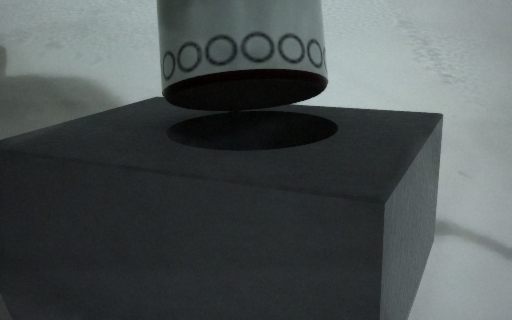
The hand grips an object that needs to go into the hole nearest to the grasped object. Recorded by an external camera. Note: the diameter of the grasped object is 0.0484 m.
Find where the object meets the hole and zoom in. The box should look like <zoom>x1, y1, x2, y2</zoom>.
<zoom>90, 0, 390, 300</zoom>
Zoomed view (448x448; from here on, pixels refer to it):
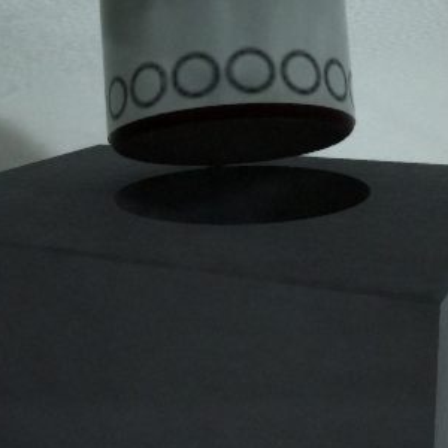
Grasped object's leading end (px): [233, 144]
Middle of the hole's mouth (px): [242, 190]
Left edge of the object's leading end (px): [112, 153]
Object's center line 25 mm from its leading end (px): [223, 21]
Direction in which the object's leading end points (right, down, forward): [0.07, 0.99, -0.08]

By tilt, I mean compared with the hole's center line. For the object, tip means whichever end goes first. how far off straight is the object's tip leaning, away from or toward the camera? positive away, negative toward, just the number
-21°

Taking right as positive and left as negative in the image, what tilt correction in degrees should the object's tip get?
-2°

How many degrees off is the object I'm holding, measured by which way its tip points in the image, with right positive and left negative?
2°

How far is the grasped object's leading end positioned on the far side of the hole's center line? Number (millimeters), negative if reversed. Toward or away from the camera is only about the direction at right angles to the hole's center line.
+2.3
